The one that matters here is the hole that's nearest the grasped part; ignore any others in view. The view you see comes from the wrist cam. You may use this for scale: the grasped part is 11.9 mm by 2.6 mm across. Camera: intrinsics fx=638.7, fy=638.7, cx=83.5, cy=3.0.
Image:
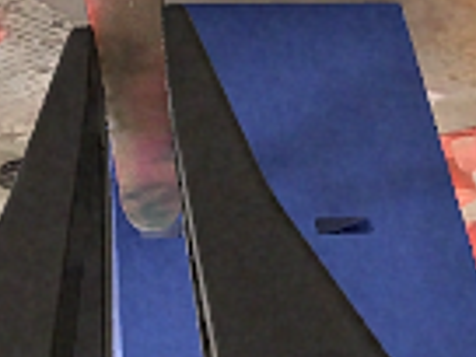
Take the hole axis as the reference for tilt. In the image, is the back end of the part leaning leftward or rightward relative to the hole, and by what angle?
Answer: Leftward, 10°
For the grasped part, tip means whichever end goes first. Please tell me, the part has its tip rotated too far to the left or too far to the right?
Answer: Too far to the right.
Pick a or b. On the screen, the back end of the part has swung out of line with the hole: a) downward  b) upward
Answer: b
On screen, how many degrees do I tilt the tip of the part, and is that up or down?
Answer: 19°, up
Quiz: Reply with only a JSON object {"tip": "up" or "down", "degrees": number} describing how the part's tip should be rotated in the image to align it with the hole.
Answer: {"tip": "up", "degrees": 19}
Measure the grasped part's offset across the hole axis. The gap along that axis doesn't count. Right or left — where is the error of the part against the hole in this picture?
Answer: Left
